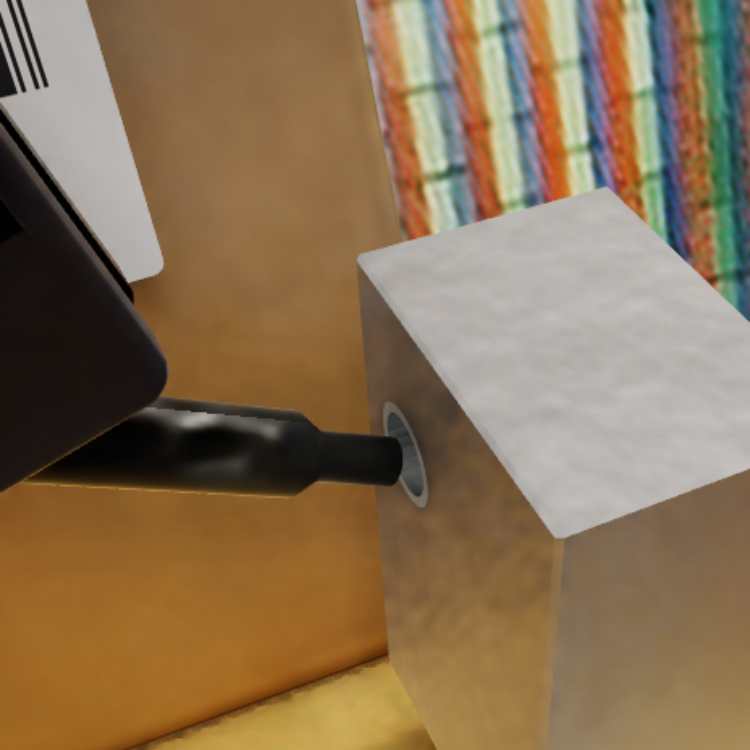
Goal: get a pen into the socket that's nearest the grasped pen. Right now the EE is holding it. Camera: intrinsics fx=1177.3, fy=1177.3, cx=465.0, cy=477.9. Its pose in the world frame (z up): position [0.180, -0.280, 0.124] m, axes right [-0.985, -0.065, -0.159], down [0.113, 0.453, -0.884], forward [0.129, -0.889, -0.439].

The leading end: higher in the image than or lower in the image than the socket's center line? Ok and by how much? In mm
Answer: 0.2 mm lower

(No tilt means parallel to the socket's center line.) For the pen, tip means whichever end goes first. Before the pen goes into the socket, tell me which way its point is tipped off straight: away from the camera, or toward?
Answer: Away

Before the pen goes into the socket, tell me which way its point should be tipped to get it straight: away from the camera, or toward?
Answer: Toward

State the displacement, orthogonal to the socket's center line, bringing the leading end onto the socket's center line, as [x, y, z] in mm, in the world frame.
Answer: [0.0, 0.1, 0.3]

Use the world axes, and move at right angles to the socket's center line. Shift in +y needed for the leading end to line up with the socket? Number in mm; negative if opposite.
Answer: 0.1

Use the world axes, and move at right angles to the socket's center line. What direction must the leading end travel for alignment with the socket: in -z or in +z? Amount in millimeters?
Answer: 0.3 mm +z

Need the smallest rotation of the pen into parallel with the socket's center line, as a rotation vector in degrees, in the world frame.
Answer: [-12, 23, -8]

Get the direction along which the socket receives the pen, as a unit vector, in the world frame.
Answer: [-0.88, -0.47, 0.00]

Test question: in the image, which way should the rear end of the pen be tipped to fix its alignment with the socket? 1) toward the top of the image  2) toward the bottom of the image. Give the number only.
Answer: 2

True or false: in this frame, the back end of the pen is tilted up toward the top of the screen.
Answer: True

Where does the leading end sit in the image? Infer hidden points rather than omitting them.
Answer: (389, 461)

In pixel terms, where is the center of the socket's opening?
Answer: (404, 454)

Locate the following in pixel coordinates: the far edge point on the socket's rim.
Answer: (394, 458)

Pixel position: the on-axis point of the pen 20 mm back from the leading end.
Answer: (233, 449)

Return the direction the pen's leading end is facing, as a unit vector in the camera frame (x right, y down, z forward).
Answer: [0.82, 0.06, 0.58]

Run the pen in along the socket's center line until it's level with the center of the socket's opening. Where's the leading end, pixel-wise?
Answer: (404, 456)

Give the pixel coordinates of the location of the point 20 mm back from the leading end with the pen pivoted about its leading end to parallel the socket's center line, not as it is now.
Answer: (228, 515)
